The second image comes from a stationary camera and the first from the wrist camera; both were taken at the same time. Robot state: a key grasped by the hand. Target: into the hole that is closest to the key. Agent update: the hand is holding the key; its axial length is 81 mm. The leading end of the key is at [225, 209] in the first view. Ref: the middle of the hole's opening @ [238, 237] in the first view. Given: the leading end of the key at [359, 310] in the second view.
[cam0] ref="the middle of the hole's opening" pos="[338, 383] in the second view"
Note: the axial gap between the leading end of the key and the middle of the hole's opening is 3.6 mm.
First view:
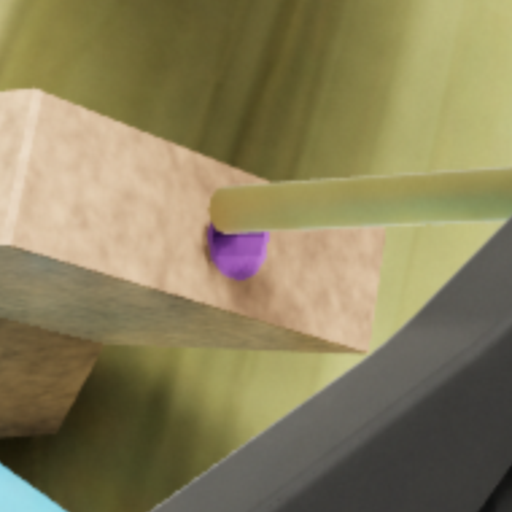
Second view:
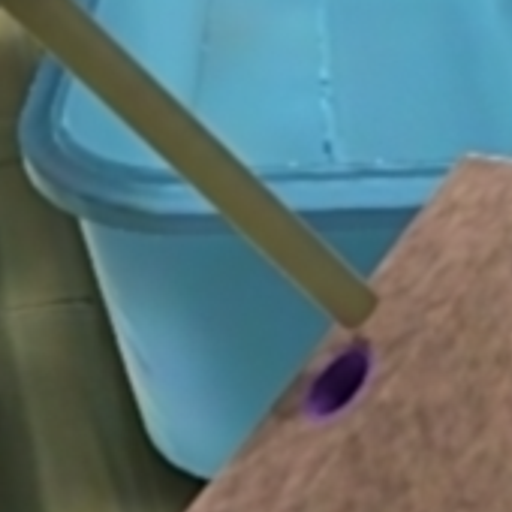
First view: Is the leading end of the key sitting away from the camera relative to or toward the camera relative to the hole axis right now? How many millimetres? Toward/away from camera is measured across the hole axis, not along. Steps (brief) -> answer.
The first view: leading end at [225, 209], hole at [238, 237]
The second view: leading end at [359, 310], hole at [338, 383]
Let g be the gap along the axis, d the offset away from the first view's camera, and s the offset downward in the first view
s ≈ -2.7 mm
In the first view it looks -1.3 mm out along the axis: 0.73 g + 0.69 d + 0.01 s = -1.3
In the second view it looks 2.9 mm out along the axis: 0.85 g - 0.19 d + 0.49 s = 2.9
Solving: g = 3.7 mm, d = -5.7 mm
=> 5.7 mm toward

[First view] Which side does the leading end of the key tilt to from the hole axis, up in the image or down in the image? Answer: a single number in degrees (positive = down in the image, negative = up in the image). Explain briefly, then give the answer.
Leading end at [225, 209]
30 mm back along its center line: [485, 196]
If it were straight, that would be at [485, 202]
The difference has a component of 5.6 px up in the image
At about 11.95 px/mm, that's 5.6 / 11.95 = 0.5 mm
Its tail end leans asin(0.5 / 30) = 1° that way, so its leading end points down in the image
=> 1
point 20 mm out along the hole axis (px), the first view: [399, 234]
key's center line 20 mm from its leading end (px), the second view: [209, 169]
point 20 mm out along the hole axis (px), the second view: [187, 252]
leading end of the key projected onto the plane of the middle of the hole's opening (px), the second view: [384, 333]
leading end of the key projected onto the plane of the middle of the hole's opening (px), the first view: [197, 210]
